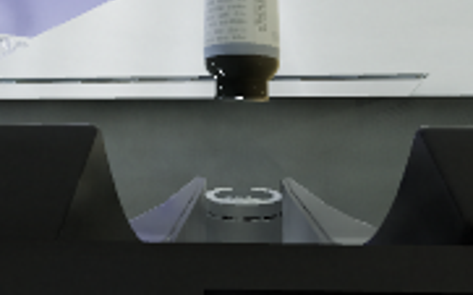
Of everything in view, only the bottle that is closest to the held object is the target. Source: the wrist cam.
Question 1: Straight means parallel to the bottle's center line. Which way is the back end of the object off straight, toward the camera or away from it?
Away from the camera, by 9°.

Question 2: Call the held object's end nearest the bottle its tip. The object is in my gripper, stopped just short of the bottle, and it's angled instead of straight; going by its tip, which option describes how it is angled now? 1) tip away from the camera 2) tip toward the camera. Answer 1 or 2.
2
